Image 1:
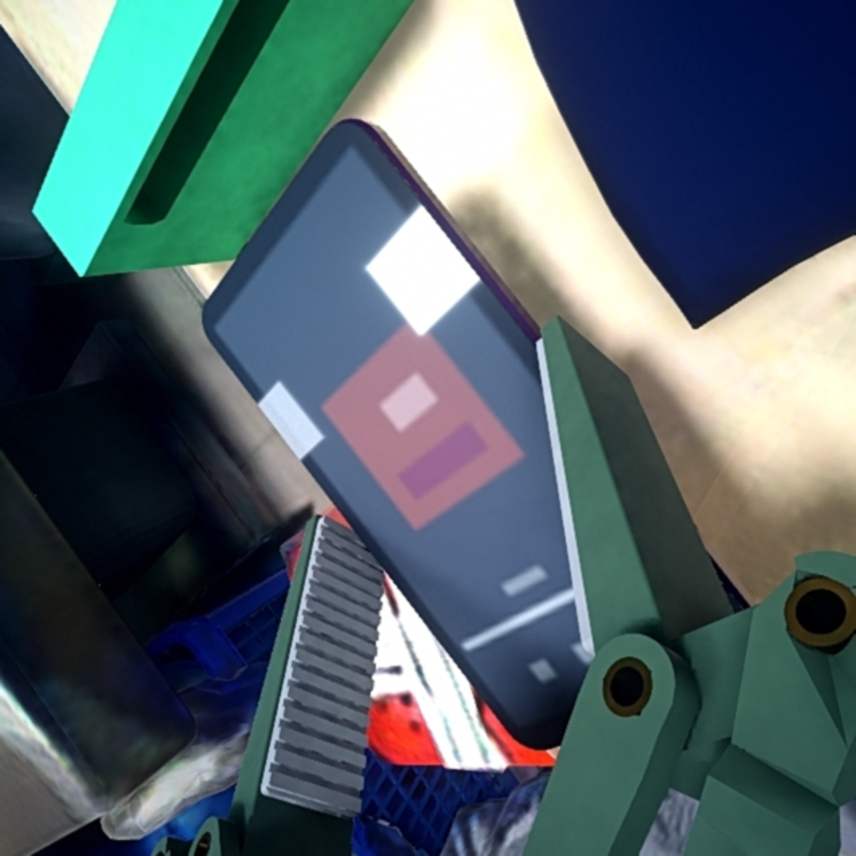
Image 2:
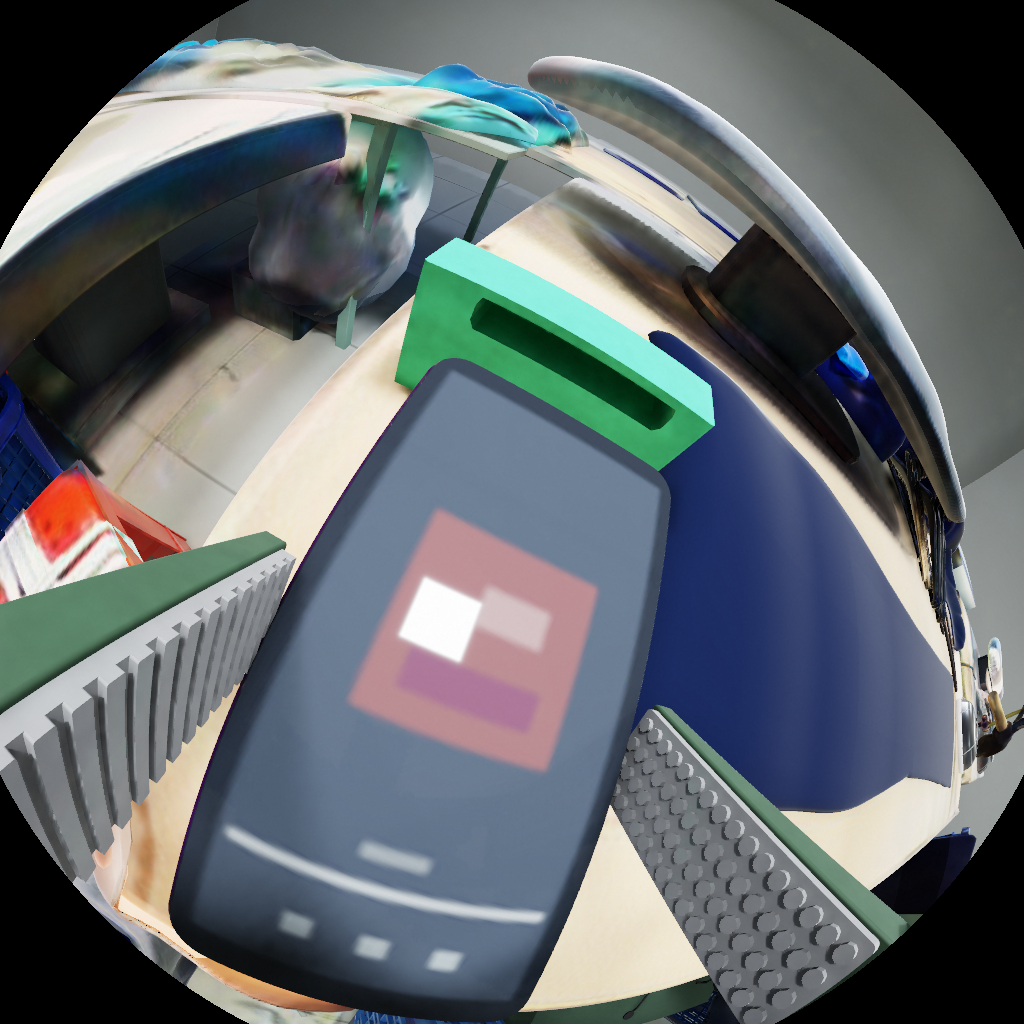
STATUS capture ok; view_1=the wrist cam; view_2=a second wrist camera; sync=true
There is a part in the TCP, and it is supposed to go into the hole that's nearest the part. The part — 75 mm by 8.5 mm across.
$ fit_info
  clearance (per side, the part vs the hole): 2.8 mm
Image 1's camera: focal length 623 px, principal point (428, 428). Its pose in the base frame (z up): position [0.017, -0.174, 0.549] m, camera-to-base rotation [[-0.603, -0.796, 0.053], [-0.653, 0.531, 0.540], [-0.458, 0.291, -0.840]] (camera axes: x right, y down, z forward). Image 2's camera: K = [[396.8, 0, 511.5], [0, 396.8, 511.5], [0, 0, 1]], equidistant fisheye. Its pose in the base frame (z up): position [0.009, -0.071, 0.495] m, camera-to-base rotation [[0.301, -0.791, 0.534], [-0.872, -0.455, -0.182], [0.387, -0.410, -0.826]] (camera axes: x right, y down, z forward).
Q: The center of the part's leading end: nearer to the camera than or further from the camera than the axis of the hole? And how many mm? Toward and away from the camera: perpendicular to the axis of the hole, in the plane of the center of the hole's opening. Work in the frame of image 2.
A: 6.2 mm nearer

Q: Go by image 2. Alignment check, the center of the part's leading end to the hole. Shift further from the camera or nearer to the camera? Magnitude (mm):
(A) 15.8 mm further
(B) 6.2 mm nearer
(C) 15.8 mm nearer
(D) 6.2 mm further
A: D

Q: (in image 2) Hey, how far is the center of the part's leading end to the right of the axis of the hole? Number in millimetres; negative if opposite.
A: 1.8

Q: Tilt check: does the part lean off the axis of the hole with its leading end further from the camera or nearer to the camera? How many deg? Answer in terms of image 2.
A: 1 degree nearer

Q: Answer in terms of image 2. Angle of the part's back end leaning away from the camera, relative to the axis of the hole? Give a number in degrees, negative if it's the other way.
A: 1

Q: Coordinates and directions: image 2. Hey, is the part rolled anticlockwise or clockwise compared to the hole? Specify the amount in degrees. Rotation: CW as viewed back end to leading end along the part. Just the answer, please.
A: 1 degree clockwise

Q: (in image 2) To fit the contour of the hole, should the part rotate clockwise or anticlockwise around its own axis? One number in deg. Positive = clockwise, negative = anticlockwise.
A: -1

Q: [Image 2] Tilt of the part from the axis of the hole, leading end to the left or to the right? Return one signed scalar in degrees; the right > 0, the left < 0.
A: 0
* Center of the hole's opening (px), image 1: (202, 115)
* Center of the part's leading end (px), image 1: (267, 222)
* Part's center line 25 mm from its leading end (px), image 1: (327, 301)
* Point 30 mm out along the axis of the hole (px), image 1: (269, 204)
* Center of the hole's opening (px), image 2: (575, 365)
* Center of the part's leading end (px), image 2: (562, 420)
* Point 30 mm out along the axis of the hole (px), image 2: (556, 419)
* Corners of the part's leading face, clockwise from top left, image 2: (459, 351), (665, 471), (648, 484), (451, 371)
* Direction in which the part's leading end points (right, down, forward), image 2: [0.31, -0.80, 0.52]
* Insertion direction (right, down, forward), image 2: [0.30, -0.79, 0.53]
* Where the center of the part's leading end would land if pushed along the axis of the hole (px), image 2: (585, 353)
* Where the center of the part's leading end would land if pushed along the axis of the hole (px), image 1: (182, 111)

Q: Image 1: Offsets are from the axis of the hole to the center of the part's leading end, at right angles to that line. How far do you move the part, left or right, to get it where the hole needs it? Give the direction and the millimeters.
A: 3.3 mm right

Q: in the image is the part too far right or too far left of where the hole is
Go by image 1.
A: too far left
